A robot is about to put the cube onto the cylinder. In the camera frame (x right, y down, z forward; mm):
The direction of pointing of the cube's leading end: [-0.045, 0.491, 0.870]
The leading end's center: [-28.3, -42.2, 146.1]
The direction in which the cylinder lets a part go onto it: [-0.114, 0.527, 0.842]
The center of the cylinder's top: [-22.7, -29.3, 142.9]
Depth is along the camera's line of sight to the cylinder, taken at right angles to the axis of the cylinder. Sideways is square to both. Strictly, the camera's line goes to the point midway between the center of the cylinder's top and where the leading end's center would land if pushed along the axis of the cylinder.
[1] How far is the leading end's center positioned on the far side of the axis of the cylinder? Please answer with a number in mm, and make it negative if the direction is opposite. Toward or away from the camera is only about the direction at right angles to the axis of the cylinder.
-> 13.2
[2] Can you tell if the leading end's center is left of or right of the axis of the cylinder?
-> left
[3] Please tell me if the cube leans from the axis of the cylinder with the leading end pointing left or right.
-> right
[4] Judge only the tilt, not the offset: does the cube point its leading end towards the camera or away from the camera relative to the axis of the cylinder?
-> away
